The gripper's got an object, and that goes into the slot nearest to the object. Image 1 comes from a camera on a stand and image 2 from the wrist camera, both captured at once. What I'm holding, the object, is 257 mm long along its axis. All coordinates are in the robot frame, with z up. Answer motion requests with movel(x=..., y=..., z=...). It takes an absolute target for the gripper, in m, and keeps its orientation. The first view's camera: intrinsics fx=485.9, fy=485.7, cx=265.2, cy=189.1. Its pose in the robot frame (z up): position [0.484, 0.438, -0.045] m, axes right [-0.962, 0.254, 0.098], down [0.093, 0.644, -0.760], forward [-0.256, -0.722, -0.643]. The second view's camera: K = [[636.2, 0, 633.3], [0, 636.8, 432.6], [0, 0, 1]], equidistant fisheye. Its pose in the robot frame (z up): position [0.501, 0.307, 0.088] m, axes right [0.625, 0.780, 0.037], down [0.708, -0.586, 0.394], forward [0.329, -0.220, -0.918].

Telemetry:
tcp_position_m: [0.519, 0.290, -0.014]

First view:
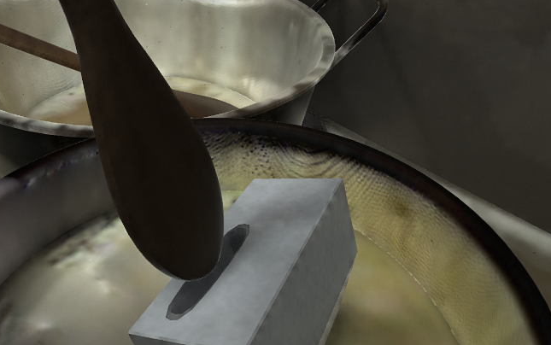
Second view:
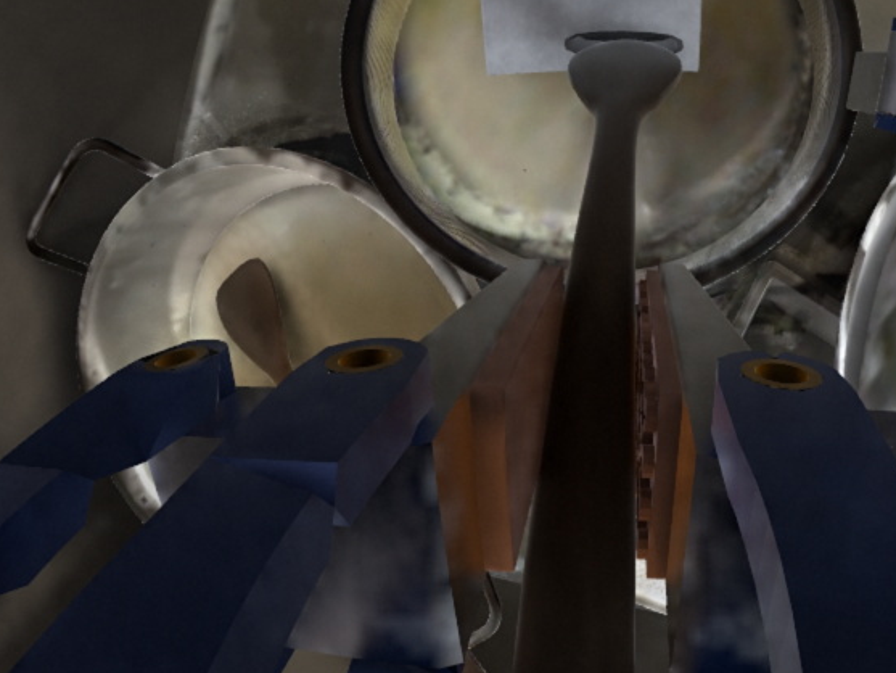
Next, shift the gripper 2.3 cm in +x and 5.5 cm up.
movel(x=0.542, y=0.290, z=0.041)

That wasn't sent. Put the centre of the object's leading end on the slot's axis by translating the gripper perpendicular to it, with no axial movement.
movel(x=0.518, y=0.289, z=-0.014)
